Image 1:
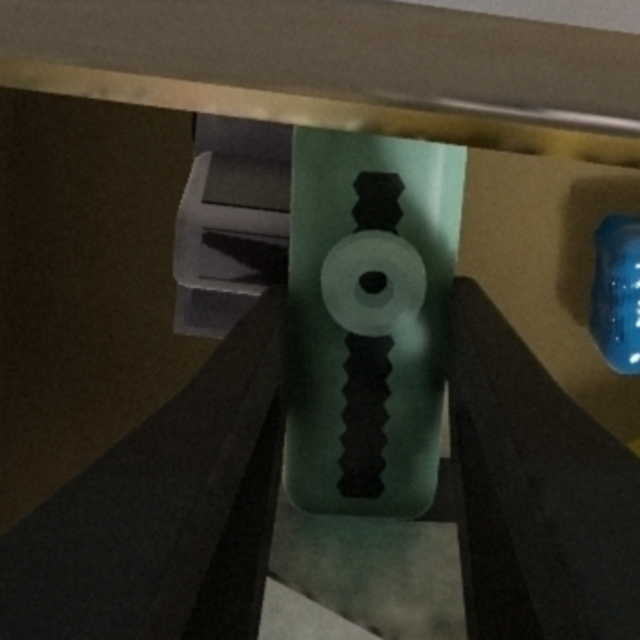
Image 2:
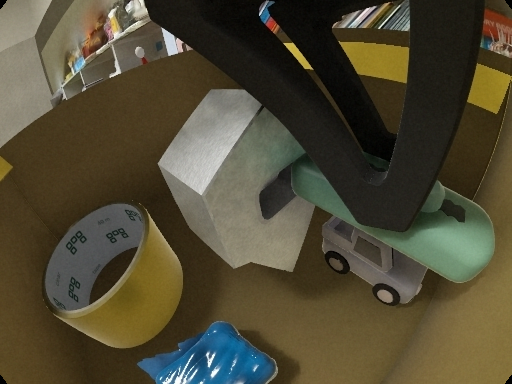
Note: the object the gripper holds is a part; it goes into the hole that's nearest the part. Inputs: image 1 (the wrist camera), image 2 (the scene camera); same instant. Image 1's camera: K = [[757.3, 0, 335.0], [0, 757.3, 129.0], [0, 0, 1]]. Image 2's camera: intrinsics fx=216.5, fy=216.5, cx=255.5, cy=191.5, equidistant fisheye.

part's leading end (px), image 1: (357, 498)
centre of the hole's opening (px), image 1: (426, 487)
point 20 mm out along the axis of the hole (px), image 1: (435, 380)
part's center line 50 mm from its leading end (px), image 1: (375, 199)
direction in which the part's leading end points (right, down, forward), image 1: [-0.05, 0.98, 0.19]
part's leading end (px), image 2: (305, 162)
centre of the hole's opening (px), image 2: (285, 187)
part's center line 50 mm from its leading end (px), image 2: (437, 225)
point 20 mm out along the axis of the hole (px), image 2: (336, 210)
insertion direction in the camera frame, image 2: [-0.70, -0.35, 0.62]
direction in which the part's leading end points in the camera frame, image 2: [-0.70, -0.40, 0.59]
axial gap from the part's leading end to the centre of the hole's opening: 0.6 mm
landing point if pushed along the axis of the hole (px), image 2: (304, 162)
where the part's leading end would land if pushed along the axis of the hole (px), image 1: (357, 501)

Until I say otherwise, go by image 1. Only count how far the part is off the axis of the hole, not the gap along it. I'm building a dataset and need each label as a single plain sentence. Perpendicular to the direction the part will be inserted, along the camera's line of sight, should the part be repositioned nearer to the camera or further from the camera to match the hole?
It should be repositioned further from the camera.

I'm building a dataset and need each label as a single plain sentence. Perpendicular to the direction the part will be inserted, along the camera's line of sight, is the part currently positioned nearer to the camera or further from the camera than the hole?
It is positioned nearer to the camera.

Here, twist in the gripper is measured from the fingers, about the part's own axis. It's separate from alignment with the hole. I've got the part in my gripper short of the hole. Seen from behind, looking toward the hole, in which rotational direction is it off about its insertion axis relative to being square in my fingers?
Counter-clockwise

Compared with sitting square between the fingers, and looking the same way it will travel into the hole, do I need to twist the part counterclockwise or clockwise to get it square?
clockwise

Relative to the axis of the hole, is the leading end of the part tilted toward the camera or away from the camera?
toward

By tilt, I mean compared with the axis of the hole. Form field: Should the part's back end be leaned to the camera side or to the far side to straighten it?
The back end should be leaned 4° to the camera side.

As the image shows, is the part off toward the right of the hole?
No

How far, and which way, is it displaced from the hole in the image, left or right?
11.1 mm left
